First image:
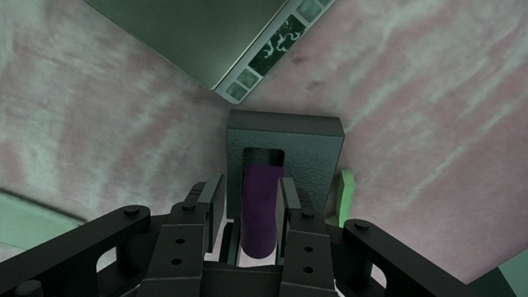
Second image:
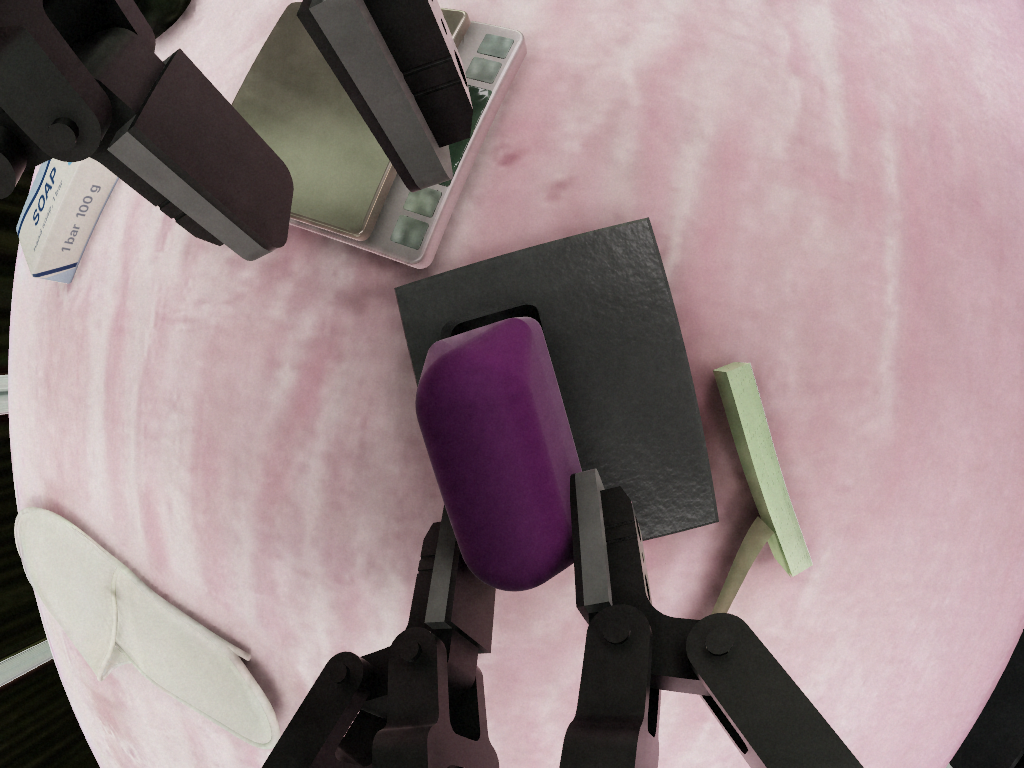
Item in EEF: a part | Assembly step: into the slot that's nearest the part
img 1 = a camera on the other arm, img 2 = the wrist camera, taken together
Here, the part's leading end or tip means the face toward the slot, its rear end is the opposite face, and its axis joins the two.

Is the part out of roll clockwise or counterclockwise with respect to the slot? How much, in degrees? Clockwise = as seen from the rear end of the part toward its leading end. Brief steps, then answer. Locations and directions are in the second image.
Across its leading end, its midline runs from (490, 326) to (552, 537)
Matched to the slot, that would run from (492, 326) to (550, 537)
So it's rolled about 1° counterclockwise
Final answer: 1° counterclockwise
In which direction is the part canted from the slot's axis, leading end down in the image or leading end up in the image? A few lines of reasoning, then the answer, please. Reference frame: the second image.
Leading end at (522, 436)
30 mm back along its center line: (495, 471)
If it were straight, that would be at (504, 458)
The difference has a component of 13.1 px down in the image
At about 4.4 px/mm, that's 13.1 / 4.4 = 3.0 mm
Its rear end leans asin(3.0 / 30) = 6° that way, so its leading end points up in the image
Final answer: up
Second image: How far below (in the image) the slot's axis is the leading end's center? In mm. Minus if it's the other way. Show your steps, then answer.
Leading end at (522, 436), slot at (512, 419)
Gap along the axis ≈ 8.1 mm
Pushed straight in, it lands at (526, 432)
Its miss has a component of 12.7 px down in the image
Scale that way ≈ 3.33 px/mm
Offset = 12.7 / 3.33 = 3.8 mm
Final answer: 3.8
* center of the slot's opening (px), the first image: (260, 182)
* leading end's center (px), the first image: (264, 194)
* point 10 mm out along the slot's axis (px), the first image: (260, 191)
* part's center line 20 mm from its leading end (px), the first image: (261, 215)
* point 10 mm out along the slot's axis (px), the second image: (506, 424)
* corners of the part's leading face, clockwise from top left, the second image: (445, 340), (537, 312), (597, 528), (509, 544)
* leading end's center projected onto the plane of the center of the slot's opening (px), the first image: (264, 187)
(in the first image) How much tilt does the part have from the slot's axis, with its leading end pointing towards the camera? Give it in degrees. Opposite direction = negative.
4
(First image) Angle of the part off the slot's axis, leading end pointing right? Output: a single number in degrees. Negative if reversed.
5
